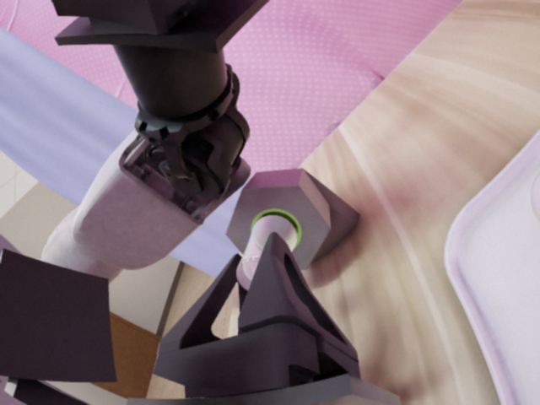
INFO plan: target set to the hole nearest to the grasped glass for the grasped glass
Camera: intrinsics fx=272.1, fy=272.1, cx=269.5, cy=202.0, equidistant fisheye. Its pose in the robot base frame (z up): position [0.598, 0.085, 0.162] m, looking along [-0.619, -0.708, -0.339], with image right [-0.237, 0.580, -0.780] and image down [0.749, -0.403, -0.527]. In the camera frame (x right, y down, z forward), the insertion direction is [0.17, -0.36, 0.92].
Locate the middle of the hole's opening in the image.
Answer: (275, 232)
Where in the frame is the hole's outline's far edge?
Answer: (269, 250)
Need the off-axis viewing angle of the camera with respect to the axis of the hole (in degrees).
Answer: 29.0°
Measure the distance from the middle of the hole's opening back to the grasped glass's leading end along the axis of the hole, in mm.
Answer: 7.5 mm
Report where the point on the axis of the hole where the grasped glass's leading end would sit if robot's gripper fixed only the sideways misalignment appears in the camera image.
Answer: (274, 237)
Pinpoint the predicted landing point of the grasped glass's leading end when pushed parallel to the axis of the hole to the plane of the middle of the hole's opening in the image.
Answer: (275, 231)
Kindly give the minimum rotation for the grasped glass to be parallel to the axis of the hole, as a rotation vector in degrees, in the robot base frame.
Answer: [-1, 3, -2]
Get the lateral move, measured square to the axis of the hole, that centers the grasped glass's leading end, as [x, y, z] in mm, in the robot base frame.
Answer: [0.2, -0.3, -0.4]
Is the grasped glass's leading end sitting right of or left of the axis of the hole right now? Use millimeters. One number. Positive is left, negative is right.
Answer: 0.3
